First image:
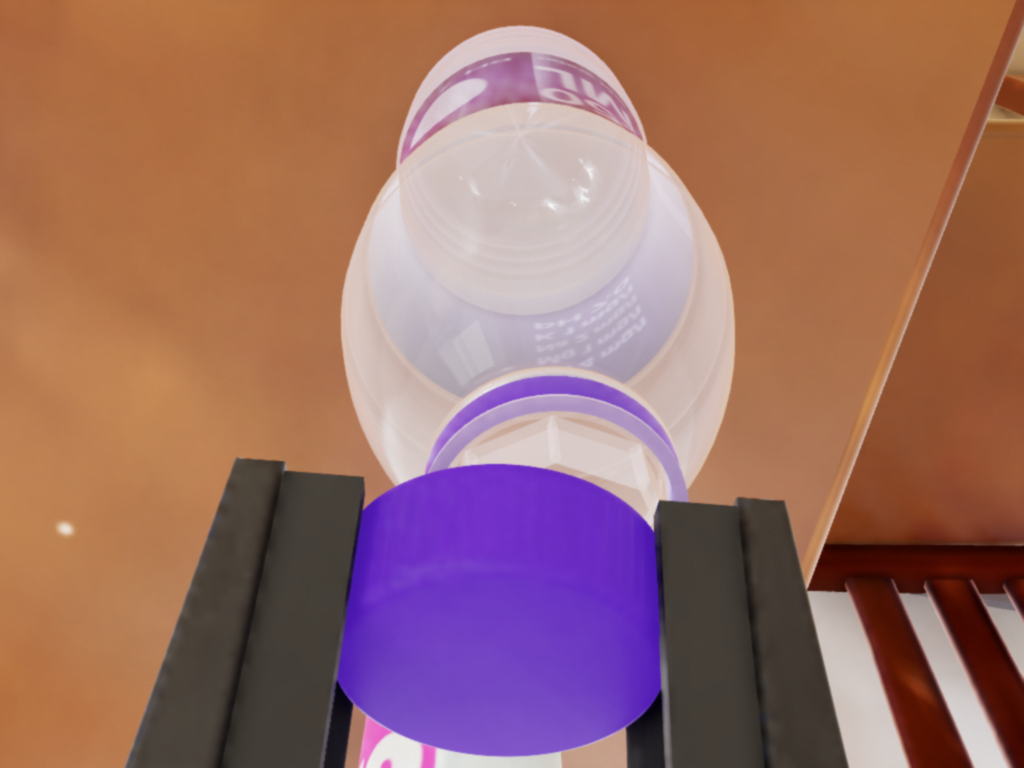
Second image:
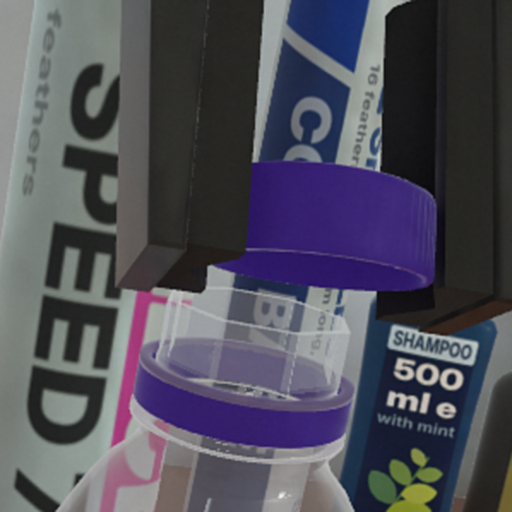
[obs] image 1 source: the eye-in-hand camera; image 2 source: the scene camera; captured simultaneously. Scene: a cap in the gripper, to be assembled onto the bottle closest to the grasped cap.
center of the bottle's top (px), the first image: (558, 562)
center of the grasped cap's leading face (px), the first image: (502, 573)
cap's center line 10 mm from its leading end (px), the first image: (498, 659)
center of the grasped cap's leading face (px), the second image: (316, 272)
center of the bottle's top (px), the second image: (259, 308)
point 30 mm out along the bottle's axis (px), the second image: (300, 98)
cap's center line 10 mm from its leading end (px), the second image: (324, 202)
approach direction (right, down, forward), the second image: [-0.19, 0.97, 0.17]
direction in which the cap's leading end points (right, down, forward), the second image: [-0.11, 0.99, -0.13]
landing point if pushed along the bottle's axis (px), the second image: (307, 319)
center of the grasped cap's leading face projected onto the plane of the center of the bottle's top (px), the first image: (502, 536)
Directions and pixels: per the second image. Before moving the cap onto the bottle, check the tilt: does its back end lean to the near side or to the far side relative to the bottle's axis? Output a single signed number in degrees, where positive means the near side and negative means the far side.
-17
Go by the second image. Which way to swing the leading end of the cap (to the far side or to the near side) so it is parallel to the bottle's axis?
far side
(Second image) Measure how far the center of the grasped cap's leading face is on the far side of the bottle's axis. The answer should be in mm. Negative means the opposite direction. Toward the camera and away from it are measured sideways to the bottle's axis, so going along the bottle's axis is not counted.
-1
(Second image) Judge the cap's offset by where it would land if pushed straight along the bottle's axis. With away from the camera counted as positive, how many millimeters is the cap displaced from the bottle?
-1 mm
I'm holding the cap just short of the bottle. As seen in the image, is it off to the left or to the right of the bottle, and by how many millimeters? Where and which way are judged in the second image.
To the right, 7 mm
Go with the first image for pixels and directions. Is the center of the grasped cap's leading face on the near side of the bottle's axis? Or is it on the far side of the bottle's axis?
near side
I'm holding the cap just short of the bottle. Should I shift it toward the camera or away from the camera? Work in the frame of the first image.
I should shift it away from the camera.
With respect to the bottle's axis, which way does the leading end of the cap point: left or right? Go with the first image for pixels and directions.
right
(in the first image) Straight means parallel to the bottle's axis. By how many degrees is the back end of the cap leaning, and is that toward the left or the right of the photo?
3°, toward the left.
